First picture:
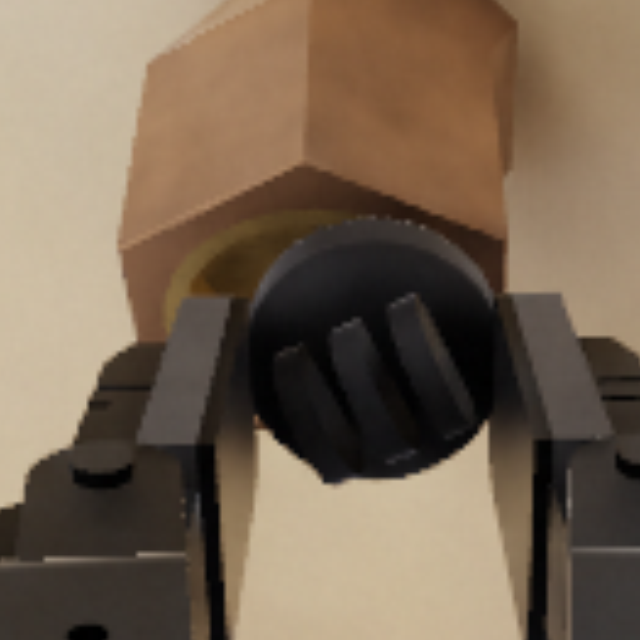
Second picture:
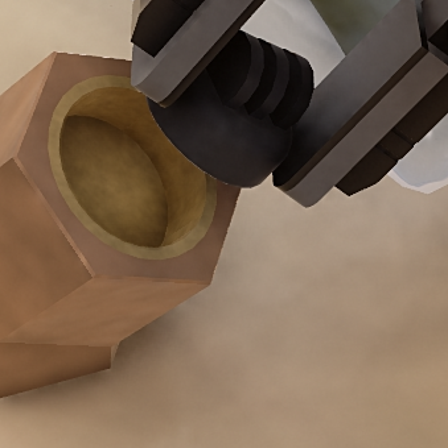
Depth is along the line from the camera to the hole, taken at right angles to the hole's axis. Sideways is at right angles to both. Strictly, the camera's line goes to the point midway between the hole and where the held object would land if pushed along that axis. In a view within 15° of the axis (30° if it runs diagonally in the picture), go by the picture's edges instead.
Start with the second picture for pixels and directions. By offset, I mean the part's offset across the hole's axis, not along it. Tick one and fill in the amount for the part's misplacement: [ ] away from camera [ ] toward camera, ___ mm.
Away from camera, 10 mm
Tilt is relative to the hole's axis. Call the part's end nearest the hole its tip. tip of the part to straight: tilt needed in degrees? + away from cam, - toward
+22°
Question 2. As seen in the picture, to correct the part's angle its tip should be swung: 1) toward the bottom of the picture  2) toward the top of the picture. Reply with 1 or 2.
2
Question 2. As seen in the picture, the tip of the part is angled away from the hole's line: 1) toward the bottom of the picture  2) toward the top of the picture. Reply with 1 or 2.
1
